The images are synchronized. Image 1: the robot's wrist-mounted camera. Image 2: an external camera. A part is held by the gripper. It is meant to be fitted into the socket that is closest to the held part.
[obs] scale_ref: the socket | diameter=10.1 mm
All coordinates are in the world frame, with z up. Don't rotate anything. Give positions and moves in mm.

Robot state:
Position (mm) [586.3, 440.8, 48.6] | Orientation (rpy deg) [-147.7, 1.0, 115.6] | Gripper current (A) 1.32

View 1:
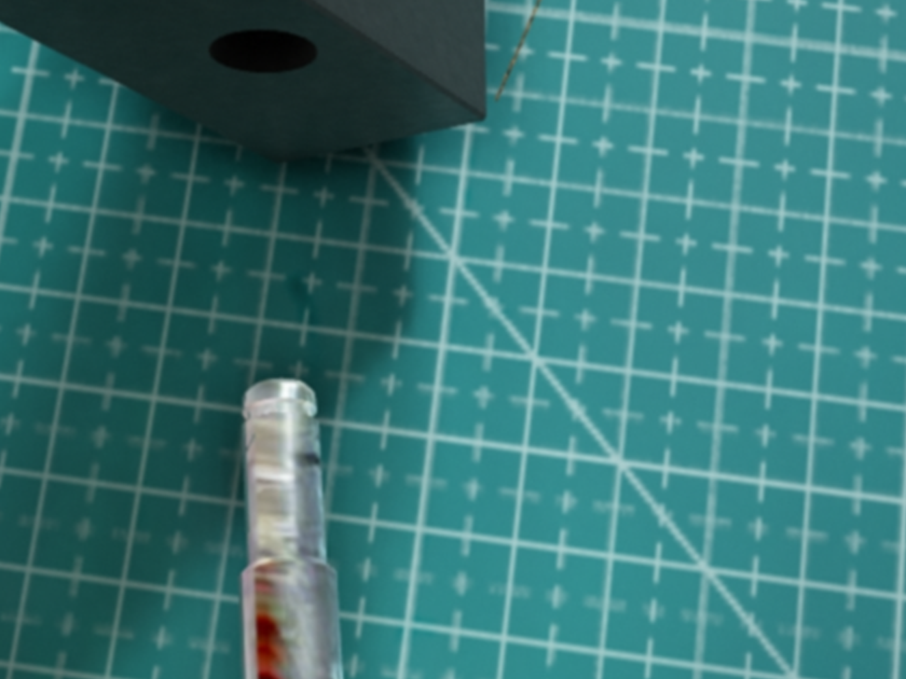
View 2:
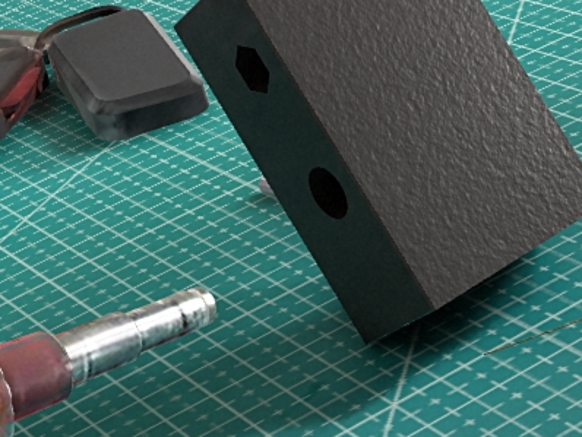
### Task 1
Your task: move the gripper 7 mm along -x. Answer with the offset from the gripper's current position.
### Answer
[-7.0, 0.0, 0.0]
